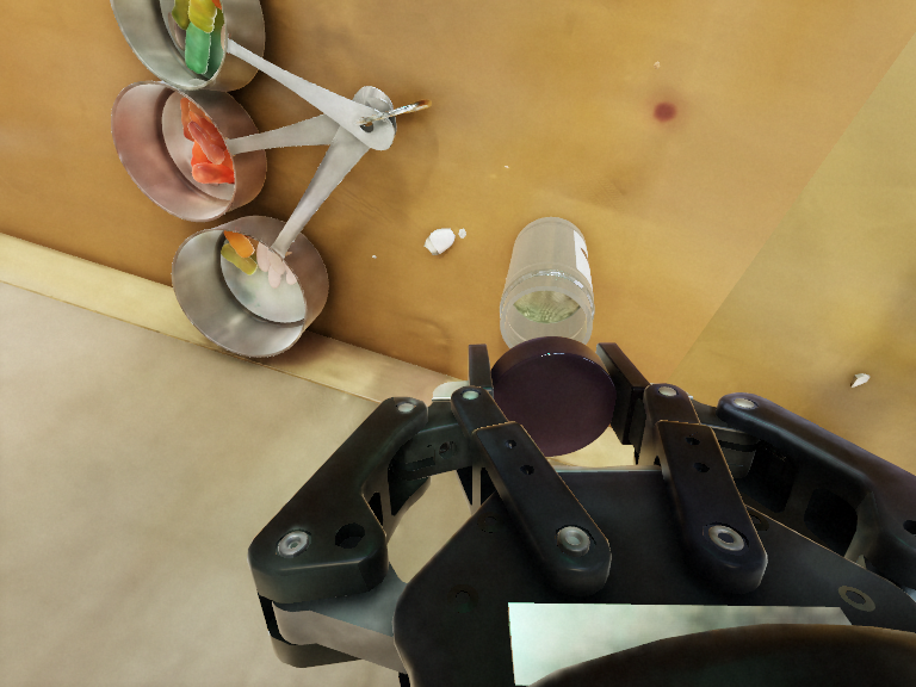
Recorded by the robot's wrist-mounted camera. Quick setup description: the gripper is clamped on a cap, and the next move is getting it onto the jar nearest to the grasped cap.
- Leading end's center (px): [545, 389]
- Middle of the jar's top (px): [545, 326]
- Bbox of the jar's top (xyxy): [499, 285, 591, 363]
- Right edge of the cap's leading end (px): [607, 386]
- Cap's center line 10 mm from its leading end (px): [550, 406]
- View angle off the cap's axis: 36 deg
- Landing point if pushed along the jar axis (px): [548, 337]

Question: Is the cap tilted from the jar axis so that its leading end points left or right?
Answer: Left

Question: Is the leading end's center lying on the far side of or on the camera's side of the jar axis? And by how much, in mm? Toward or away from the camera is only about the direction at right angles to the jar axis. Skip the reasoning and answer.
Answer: 5 mm to the far side

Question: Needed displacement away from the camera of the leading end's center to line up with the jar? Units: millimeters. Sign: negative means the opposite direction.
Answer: -5

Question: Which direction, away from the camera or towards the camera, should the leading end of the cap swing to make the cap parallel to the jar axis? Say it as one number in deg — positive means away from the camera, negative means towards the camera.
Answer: -5
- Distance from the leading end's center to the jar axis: 6 mm
